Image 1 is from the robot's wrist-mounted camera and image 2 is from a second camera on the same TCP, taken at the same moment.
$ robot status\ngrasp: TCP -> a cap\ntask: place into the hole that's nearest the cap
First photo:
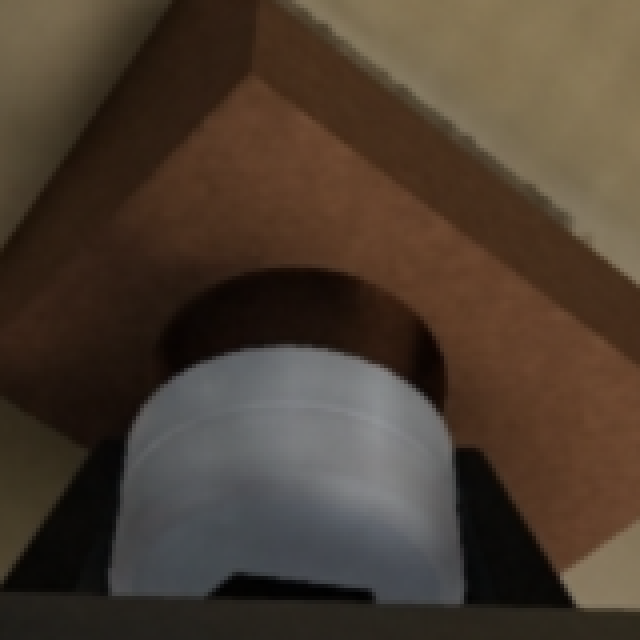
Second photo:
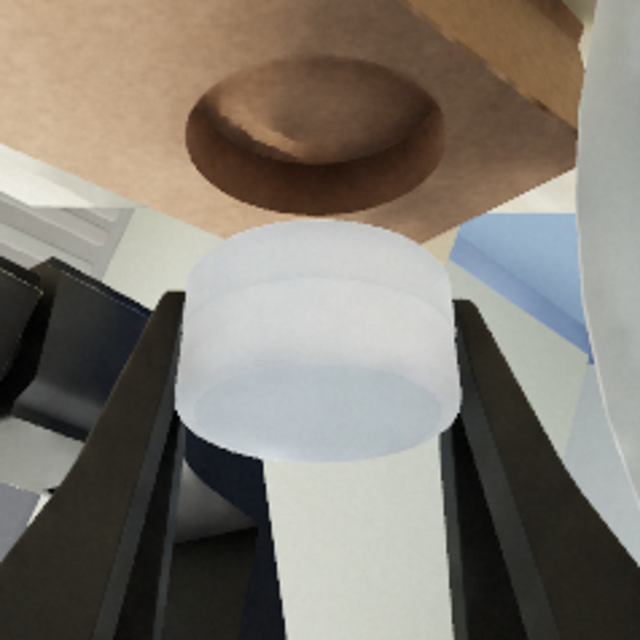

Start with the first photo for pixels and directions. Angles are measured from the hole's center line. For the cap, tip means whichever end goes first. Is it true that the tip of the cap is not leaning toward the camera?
No

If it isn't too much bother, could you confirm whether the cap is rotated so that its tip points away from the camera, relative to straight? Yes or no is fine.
No

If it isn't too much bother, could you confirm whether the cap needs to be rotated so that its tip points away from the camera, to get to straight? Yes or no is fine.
Yes

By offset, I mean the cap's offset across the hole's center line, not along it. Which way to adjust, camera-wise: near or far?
Far.

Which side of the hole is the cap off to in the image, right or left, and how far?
Left, 1 mm

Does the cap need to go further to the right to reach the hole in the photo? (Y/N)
Y
